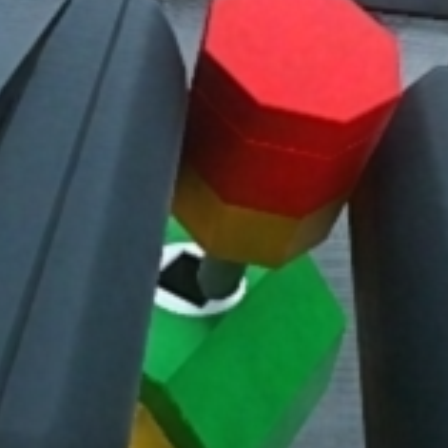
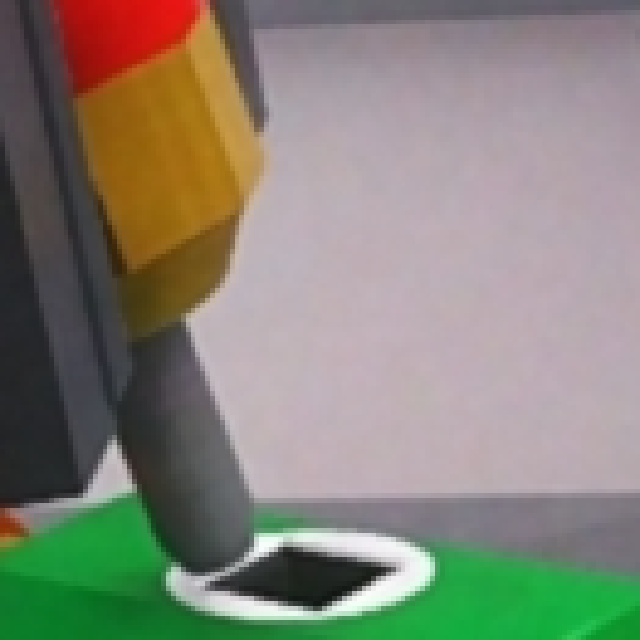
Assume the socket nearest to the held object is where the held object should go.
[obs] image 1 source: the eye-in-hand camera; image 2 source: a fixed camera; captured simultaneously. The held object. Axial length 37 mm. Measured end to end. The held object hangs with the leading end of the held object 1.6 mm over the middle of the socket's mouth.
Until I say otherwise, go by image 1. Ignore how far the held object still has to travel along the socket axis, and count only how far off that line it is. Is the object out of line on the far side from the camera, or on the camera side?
On the camera side, 3.3 mm.
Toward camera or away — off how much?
3.3 mm toward the camera.
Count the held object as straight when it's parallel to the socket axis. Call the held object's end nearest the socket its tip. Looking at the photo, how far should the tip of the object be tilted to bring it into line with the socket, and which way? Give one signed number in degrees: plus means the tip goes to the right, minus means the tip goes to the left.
6°
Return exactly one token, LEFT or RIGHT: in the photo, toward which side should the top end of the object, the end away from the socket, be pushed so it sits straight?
LEFT
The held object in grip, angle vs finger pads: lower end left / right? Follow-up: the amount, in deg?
0°
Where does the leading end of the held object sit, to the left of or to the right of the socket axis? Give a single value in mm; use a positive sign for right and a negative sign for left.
2.9
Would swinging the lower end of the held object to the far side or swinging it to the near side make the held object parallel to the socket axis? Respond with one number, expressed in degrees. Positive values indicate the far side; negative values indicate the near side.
-16
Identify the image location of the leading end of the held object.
(215, 288)
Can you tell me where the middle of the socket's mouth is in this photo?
(192, 277)
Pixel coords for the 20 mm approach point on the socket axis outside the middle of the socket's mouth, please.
(211, 132)
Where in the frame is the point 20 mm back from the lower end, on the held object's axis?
(255, 178)
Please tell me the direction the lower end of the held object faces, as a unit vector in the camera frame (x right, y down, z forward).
[-0.21, 0.61, 0.76]
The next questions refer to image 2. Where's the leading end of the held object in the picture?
(220, 561)
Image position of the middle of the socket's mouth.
(300, 574)
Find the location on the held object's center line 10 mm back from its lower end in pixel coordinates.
(147, 373)
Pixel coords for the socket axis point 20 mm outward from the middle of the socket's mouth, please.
(280, 166)
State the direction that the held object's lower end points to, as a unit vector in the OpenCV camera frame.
[0.36, 0.88, 0.32]
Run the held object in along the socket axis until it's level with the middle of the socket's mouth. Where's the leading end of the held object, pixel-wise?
(222, 592)
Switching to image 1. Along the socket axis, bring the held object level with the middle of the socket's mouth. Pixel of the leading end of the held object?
(213, 298)
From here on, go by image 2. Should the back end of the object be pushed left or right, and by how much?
Right, 17°
